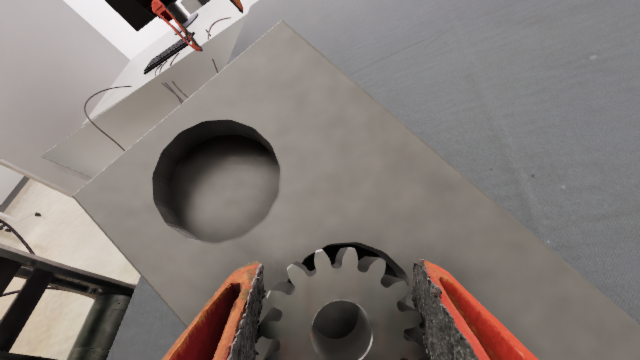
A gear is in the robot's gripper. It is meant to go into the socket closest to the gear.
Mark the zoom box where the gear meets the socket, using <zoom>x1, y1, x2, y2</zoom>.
<zoom>180, 60, 480, 360</zoom>
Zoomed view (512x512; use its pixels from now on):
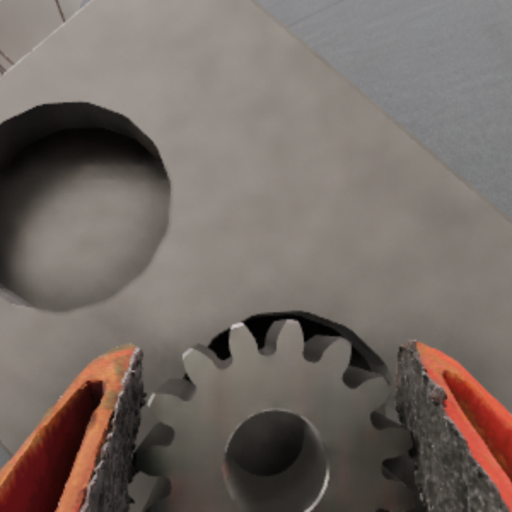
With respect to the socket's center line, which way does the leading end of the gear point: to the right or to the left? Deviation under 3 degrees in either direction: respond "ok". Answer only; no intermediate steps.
ok
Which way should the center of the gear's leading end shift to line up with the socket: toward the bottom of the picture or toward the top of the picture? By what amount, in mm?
down, 0.2 mm
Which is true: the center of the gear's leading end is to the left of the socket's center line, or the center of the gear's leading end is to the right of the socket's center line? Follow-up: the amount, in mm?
left, 5.1 mm
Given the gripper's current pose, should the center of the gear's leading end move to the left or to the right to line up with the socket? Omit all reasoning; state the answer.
right
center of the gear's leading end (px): [264, 432]
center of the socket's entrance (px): [289, 431]
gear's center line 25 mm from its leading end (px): [276, 464]
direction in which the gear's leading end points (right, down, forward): [-0.02, 0.22, 0.98]
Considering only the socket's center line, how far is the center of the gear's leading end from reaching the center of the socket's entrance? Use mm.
Hard to tell from nearly end-on: probably 0 to 7 mm. A side view would help.
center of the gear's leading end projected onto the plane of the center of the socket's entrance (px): [263, 431]
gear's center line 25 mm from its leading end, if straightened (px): [274, 460]
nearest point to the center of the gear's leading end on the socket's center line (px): [290, 433]
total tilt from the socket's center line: 1 degree
